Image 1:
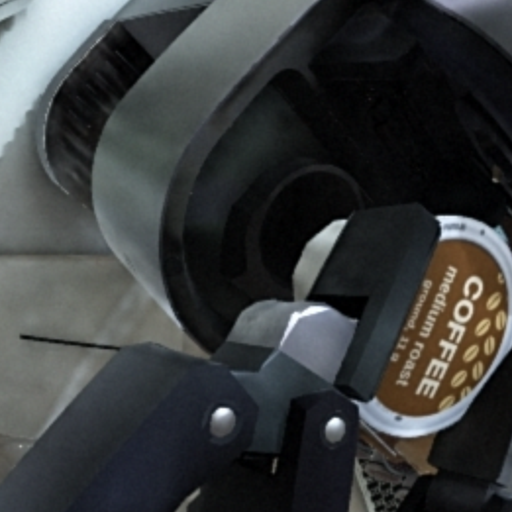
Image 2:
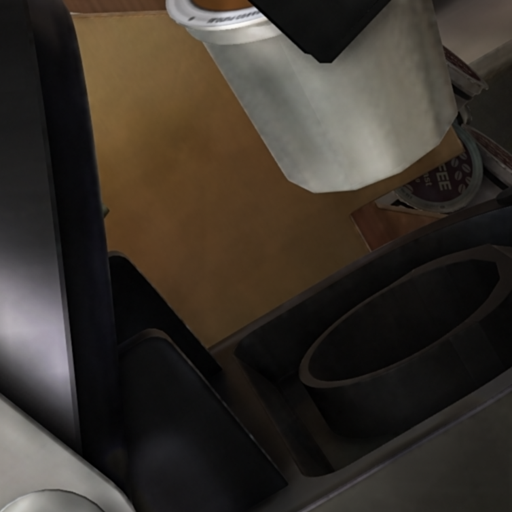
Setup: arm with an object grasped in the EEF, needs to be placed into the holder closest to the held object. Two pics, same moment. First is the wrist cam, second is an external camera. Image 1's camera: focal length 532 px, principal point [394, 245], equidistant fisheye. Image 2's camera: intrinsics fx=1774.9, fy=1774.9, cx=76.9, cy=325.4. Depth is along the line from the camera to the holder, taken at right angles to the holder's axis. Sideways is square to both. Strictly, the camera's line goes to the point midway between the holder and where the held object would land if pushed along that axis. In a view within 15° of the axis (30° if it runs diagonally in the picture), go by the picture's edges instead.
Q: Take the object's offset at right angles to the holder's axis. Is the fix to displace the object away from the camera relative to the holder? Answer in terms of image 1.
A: Yes
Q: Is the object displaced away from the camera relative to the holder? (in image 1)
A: No
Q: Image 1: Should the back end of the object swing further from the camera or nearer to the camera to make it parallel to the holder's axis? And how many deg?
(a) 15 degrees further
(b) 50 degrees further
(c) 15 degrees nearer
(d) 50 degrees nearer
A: a
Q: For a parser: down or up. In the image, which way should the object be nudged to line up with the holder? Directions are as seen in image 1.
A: up
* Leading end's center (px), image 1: [349, 280]
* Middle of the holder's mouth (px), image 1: [312, 232]
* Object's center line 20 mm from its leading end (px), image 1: [385, 300]
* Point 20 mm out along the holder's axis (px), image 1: [347, 249]
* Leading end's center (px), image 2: [371, 138]
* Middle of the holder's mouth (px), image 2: [403, 320]
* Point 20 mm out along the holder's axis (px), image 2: [359, 242]
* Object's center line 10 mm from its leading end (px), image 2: [353, 97]
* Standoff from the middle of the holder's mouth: 4.1 cm
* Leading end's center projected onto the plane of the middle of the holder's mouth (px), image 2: [465, 307]
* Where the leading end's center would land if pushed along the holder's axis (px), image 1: [273, 238]
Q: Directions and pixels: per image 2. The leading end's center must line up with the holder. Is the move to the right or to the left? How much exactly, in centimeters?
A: Left, 1.2 cm
